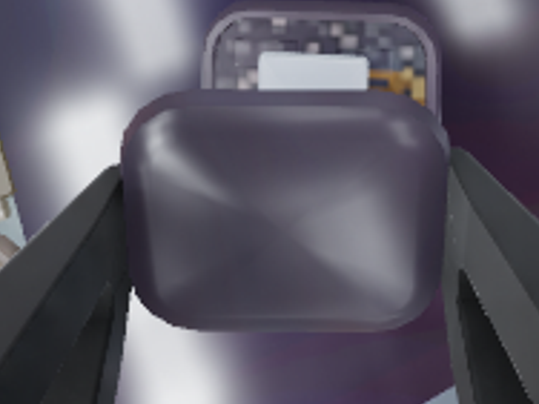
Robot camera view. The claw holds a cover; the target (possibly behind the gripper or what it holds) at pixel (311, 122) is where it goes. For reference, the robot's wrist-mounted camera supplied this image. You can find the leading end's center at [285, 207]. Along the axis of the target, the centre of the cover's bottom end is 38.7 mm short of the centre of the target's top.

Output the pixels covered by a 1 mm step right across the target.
5.5
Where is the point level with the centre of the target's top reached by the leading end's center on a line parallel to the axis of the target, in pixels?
[311, 120]
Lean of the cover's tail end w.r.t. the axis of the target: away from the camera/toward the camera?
Away
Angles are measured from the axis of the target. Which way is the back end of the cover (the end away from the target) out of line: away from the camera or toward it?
Away from the camera
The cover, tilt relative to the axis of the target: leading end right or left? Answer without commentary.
Left
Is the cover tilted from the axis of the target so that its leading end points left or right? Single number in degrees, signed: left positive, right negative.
10
